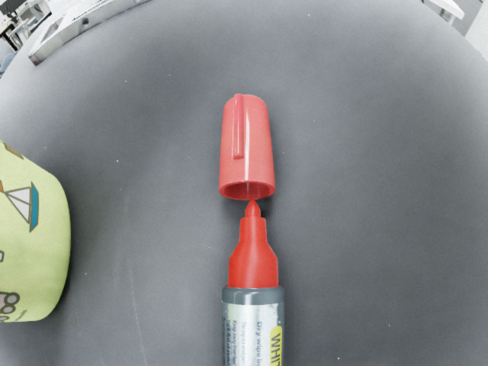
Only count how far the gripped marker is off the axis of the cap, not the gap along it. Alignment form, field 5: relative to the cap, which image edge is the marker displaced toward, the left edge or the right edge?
Right edge
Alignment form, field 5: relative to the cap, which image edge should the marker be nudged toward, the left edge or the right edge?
Left edge
